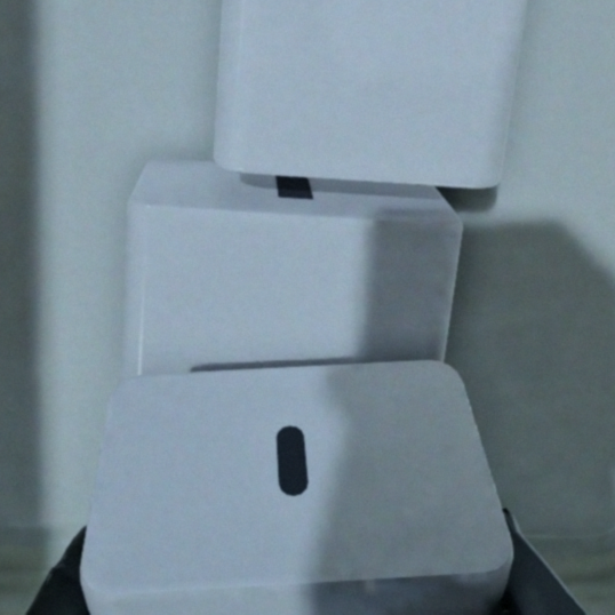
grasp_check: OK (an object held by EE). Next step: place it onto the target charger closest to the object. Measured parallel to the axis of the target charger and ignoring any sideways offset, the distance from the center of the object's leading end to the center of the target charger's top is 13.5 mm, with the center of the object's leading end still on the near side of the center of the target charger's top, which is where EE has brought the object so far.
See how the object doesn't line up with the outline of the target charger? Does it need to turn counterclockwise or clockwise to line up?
clockwise
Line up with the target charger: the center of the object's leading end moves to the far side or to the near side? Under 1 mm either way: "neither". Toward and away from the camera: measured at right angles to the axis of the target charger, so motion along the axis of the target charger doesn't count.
near side
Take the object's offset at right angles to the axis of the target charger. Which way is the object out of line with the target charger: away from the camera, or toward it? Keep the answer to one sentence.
It is out of line away from the camera.
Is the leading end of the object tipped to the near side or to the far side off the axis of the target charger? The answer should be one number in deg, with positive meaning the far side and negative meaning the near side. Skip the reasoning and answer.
-18.4
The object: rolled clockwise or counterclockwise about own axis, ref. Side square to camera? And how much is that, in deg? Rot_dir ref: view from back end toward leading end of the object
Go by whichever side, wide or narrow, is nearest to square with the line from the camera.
clockwise, 1.4°
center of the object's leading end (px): (288,480)
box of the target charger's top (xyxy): [117, 201, 463, 570]
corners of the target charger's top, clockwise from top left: (130,201), (463,223), (414,570), (117,559)
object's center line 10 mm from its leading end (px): (292,551)
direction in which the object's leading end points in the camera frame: [-0.05, -0.55, 0.84]
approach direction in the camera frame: [-0.04, -0.25, 0.97]
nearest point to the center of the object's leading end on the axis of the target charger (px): (286,454)
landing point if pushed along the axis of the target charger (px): (283,423)
